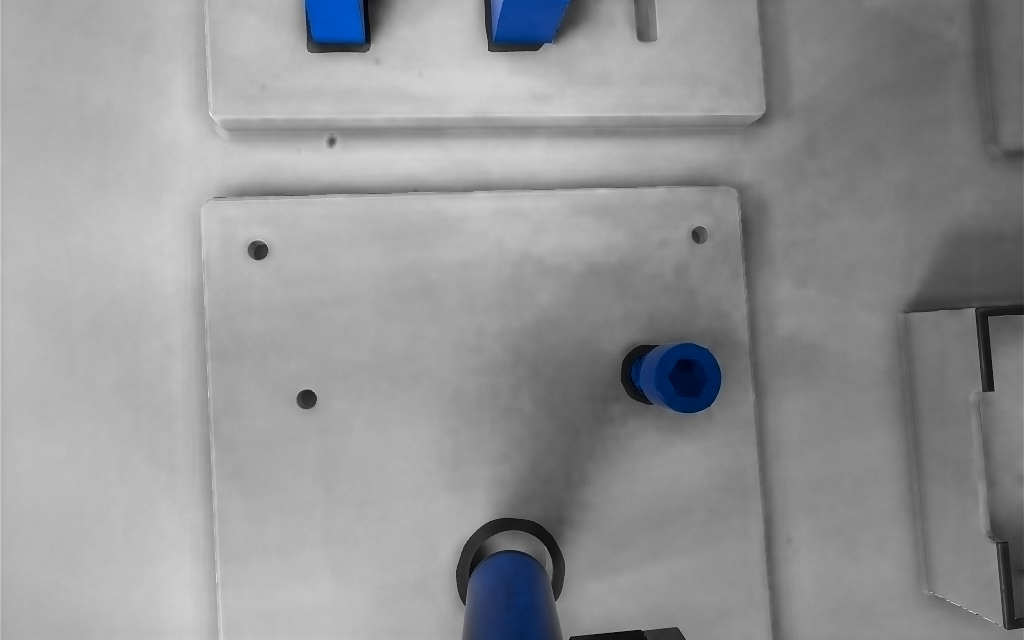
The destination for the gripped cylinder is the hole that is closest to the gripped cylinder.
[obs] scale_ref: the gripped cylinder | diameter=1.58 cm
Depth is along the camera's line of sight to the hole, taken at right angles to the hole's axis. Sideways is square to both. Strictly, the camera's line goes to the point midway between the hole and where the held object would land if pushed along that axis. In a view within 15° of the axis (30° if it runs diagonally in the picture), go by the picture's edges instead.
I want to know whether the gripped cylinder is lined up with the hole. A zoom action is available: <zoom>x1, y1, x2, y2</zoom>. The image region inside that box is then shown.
<zoom>400, 440, 600, 640</zoom>
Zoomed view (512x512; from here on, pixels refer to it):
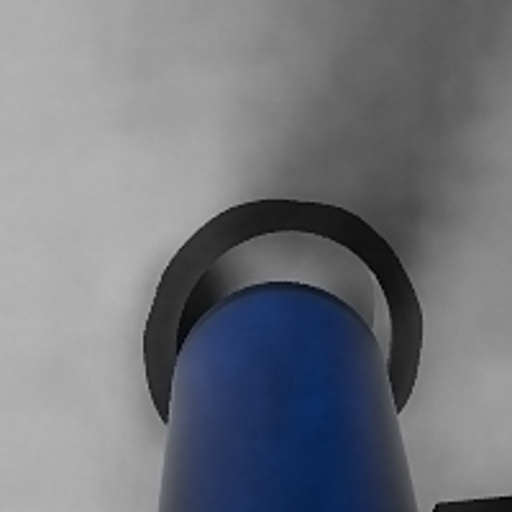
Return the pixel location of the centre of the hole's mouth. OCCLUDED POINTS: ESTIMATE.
(285, 342)
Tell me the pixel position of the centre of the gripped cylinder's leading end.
(280, 388)
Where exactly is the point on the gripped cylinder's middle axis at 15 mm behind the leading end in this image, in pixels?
(285, 485)
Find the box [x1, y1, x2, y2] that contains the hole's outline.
[176, 231, 393, 455]
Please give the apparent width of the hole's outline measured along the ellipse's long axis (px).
228 px
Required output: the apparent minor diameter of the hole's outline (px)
213 px
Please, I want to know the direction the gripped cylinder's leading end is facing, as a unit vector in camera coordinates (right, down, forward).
[-0.03, 0.03, 1.00]
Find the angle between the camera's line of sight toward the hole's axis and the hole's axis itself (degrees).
22°
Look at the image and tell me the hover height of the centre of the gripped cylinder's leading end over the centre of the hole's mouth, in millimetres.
7.4 mm
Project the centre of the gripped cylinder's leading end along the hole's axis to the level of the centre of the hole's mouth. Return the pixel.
(266, 350)
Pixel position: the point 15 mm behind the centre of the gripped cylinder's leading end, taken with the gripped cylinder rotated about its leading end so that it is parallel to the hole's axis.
(314, 481)
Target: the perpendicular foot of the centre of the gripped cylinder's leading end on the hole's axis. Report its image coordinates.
(300, 380)
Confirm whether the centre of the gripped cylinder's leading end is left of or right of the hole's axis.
Left
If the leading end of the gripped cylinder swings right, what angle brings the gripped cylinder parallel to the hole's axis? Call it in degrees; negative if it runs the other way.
-7
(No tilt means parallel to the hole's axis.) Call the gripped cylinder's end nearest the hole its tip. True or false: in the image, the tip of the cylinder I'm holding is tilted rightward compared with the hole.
True
